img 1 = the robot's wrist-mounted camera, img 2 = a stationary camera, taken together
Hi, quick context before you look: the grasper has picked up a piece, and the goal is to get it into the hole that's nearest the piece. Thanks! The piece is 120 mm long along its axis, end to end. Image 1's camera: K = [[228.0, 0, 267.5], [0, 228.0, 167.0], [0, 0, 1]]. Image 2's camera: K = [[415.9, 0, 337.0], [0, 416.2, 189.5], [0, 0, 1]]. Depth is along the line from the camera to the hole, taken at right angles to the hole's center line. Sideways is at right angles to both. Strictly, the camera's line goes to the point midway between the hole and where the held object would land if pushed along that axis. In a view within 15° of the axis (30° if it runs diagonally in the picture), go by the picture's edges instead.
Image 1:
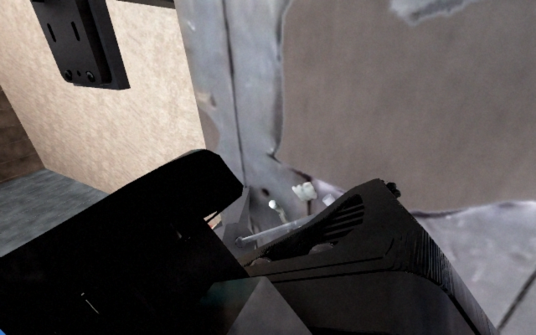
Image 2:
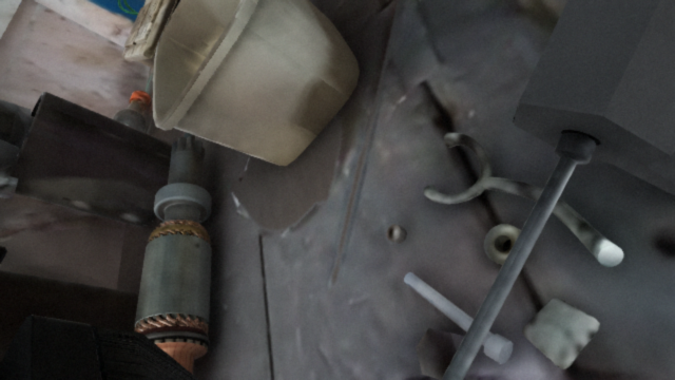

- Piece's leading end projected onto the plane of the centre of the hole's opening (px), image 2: (580, 136)
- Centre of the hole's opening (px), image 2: (580, 137)
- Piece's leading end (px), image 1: (239, 242)
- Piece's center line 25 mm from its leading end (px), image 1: (258, 236)

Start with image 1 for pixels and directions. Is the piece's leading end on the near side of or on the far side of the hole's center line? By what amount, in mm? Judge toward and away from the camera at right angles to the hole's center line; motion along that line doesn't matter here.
1 mm to the near side
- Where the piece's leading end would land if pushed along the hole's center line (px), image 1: (239, 242)
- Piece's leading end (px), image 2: (578, 140)
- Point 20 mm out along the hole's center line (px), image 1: (256, 235)
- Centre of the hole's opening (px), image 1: (239, 242)
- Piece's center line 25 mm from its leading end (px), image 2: (528, 237)

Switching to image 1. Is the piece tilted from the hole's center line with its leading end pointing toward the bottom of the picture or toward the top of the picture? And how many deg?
1.1° up
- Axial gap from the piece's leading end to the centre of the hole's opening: 1 mm

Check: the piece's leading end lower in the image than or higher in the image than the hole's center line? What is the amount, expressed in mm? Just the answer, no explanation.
0 mm

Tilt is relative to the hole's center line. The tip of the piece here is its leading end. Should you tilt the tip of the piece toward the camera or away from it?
toward

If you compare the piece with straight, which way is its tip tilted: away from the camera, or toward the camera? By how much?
Away from the camera, 5.6 degrees

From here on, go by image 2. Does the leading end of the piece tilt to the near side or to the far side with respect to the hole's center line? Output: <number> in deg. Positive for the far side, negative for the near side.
5.6
